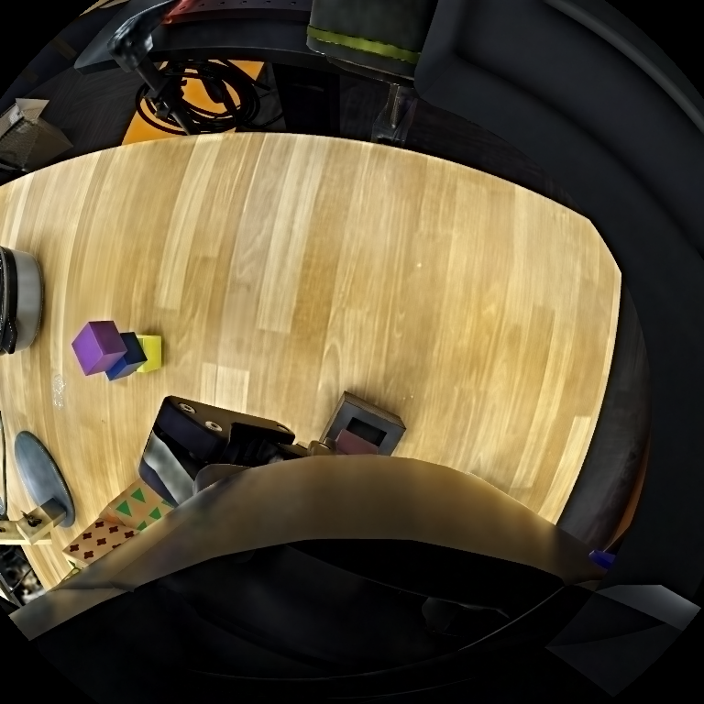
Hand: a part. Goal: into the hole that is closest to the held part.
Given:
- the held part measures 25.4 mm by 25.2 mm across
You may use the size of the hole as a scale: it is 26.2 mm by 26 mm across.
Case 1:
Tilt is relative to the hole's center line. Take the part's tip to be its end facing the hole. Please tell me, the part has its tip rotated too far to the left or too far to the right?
Too far to the right.
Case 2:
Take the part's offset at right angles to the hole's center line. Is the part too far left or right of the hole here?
left
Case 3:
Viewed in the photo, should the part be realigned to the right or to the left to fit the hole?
Right
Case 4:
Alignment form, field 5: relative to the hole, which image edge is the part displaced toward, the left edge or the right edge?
Left edge
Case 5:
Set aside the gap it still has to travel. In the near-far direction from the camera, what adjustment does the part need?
Move it nearer the camera.
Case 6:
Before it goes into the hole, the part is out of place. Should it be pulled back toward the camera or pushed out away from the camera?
Pulled back
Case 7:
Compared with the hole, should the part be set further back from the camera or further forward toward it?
Further forward
